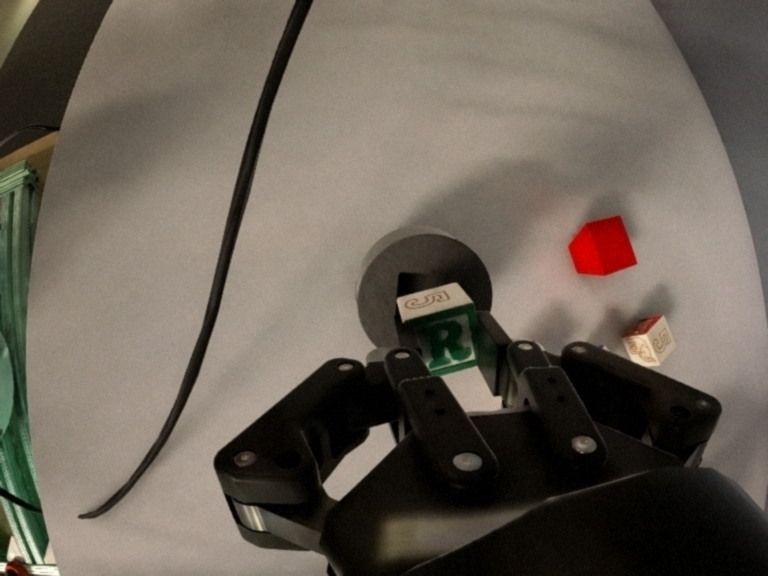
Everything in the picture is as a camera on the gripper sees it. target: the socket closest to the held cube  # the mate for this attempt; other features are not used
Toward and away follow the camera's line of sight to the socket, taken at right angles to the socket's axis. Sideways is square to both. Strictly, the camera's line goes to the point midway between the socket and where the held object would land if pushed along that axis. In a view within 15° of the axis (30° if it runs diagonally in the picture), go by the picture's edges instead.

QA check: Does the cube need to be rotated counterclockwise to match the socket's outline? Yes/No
No
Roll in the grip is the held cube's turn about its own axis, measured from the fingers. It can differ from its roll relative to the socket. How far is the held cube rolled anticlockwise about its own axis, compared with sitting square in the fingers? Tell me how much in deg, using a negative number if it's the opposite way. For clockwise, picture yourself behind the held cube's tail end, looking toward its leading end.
12.6
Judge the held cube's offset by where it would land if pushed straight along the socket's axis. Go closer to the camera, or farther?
Closer.
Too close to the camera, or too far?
Too far.
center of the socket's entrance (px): x=426, y=303
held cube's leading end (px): x=433, y=318
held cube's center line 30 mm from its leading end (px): x=444, y=343
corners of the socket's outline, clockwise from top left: x=398, y=272, x=460, y=274, x=453, y=332, x=394, y=330
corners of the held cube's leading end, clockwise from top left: x=395, y=297, x=457, y=281, x=468, y=336, x=410, y=352
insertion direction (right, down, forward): [-0.06, -0.28, 0.96]
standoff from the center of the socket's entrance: 1.33 cm
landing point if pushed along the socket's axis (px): x=428, y=309
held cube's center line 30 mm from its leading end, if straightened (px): x=446, y=343
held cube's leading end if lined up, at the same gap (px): x=431, y=311
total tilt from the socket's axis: 1.2 deg
